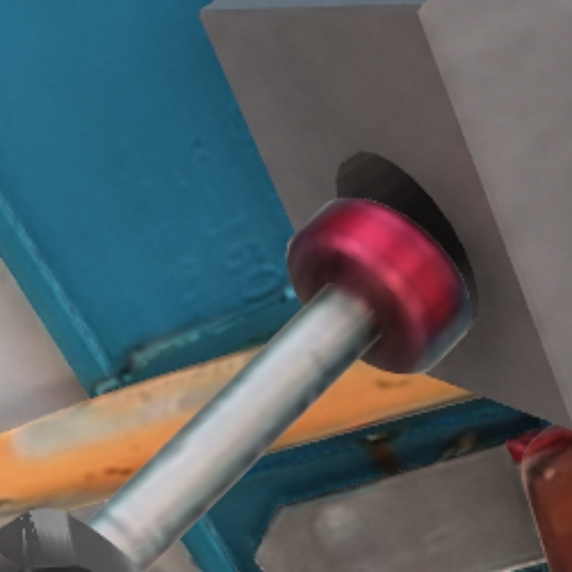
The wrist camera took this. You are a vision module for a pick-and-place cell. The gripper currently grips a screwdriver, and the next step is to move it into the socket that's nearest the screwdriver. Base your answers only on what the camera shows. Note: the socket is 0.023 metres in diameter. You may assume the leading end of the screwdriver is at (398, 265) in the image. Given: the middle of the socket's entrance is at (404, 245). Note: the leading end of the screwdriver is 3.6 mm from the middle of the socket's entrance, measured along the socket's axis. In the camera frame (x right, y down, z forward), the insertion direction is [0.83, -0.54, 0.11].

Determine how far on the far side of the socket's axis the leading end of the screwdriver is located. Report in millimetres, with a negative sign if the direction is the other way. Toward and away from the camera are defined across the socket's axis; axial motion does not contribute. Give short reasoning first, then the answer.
Leading end at (398, 265), socket at (404, 245)
Gap along the axis ≈ 3.6 mm
Pushed straight in, it lands at (425, 247)
Its miss has a component of 15.8 px toward the camera
Scale that way ≈ 4.14 px/mm
Offset = 15.8 / 4.14 = 3.8 mm
=> -3.8

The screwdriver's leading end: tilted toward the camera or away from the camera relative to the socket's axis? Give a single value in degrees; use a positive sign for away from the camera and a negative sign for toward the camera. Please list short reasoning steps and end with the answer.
If it were straight, the screwdriver would be seen about 66° from end-on
It's seen about 62° from end-on
Its rear end leans 66 - 62 = 4° toward the camera, so its leading end points away from the camera
=> 4

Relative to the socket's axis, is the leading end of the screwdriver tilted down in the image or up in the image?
Up
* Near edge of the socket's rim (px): (446, 217)
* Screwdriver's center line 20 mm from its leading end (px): (270, 392)
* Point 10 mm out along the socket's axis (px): (329, 294)
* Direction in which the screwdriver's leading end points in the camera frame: [0.71, -0.68, 0.19]
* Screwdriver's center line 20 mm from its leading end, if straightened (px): (243, 367)
